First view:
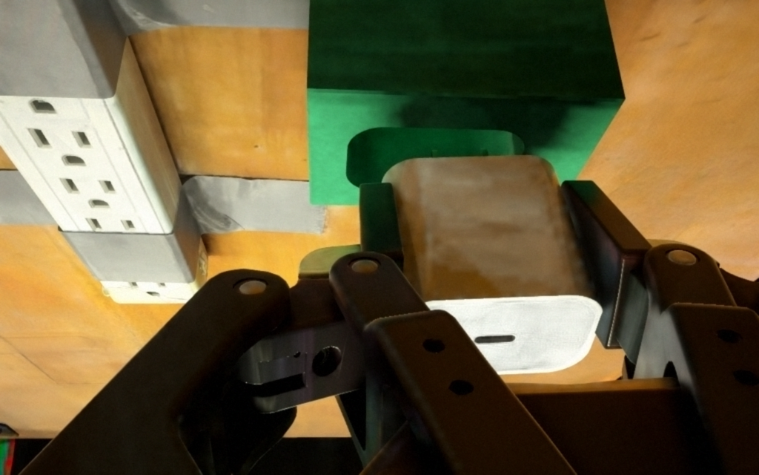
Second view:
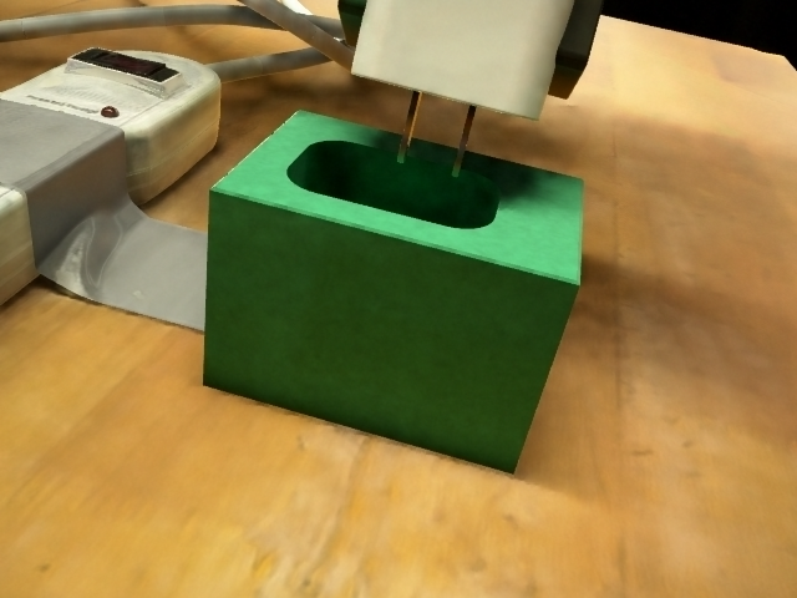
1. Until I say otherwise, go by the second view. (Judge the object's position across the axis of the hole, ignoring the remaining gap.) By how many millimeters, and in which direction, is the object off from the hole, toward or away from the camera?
5.8 mm away from the camera
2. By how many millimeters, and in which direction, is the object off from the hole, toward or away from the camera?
5.8 mm away from the camera
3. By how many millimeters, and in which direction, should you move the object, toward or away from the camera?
5.8 mm toward the camera
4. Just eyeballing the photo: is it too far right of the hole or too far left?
It's too far right.
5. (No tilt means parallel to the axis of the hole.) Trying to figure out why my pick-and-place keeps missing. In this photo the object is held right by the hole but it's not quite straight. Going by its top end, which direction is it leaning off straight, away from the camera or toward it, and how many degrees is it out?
Away from the camera, 16°
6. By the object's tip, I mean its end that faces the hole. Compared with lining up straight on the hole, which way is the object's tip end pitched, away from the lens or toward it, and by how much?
Toward the lens, 16°
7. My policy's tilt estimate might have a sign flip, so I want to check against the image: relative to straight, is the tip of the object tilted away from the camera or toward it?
The tip is tilted toward the camera.
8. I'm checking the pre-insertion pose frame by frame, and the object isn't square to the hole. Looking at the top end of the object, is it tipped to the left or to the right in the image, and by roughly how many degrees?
To the right, about 3°
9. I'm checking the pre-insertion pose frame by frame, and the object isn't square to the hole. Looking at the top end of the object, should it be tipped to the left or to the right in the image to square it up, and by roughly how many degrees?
To the left, about 3°
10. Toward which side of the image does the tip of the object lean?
Left
